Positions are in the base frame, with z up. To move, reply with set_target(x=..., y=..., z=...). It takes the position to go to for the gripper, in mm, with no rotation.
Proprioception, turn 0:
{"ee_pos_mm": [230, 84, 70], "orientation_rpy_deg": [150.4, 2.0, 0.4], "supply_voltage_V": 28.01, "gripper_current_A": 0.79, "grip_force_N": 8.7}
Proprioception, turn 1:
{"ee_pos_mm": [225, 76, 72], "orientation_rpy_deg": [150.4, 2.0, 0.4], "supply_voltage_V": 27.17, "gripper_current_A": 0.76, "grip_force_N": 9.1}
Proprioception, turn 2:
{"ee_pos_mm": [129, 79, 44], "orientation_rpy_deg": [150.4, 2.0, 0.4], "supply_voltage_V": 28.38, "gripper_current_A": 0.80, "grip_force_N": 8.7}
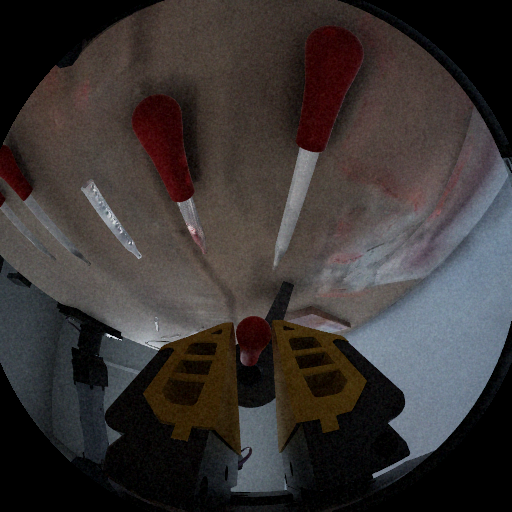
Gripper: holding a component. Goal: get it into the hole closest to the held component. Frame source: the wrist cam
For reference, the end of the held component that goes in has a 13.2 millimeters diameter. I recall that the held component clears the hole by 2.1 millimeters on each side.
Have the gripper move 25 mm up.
set_target(x=129, y=79, z=69)

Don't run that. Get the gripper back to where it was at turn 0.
set_target(x=230, y=84, z=70)
